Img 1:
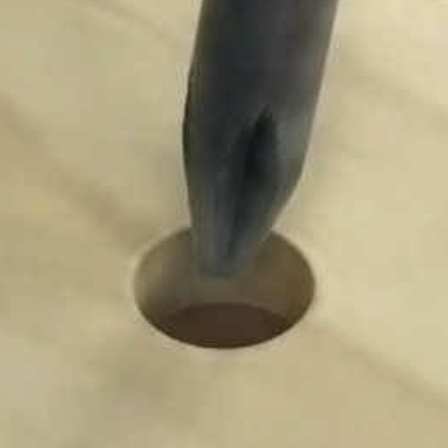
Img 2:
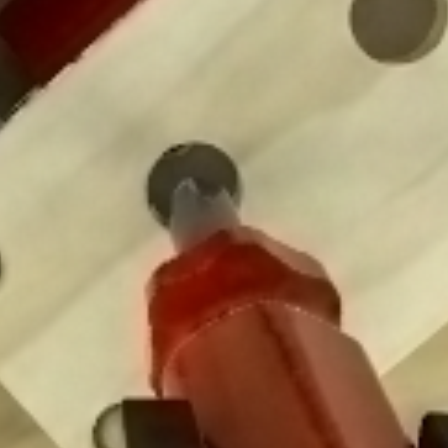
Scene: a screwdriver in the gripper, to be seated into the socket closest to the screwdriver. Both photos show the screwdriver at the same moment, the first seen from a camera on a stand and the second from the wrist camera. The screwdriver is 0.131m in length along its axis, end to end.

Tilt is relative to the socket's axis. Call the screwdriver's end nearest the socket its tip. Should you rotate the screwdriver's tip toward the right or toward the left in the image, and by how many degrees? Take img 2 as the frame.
Toward the right, 3°

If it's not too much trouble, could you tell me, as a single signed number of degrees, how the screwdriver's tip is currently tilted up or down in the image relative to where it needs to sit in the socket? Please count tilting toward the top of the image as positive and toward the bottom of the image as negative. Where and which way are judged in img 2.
+9°

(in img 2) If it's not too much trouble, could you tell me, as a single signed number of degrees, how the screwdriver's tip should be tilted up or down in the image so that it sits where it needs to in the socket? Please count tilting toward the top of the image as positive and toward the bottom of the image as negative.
-9°
